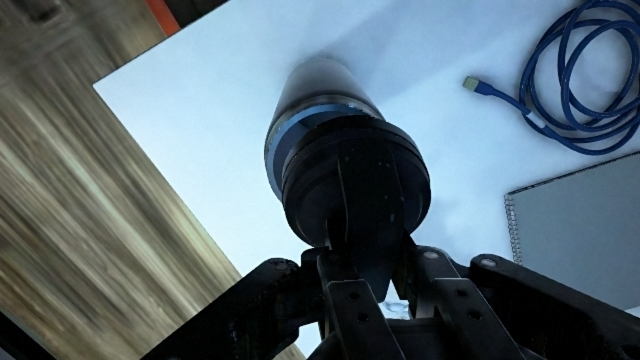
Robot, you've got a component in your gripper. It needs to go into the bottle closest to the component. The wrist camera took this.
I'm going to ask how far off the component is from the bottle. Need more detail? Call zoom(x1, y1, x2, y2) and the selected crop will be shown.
zoom(180, 10, 500, 330)
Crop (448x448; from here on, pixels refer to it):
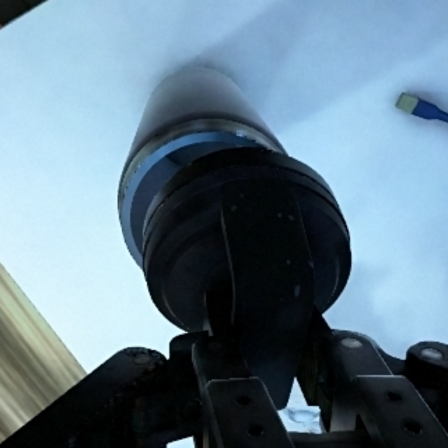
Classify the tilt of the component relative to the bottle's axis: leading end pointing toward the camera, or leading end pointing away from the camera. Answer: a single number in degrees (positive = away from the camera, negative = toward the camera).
-16
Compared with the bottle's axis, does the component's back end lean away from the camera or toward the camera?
Away
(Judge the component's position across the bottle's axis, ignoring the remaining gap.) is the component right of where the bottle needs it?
yes
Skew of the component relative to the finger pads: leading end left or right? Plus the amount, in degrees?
0°
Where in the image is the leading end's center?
(238, 221)
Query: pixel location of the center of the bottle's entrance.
(211, 221)
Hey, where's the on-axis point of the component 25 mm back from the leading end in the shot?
(246, 263)
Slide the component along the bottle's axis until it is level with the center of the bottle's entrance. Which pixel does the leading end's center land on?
(235, 211)
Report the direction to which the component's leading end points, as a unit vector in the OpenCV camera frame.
[-0.05, -0.65, 0.76]
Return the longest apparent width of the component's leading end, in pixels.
172
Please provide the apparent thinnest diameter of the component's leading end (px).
132
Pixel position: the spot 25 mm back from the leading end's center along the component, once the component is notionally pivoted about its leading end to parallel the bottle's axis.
(246, 248)
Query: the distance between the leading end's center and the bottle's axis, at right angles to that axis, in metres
0.0114
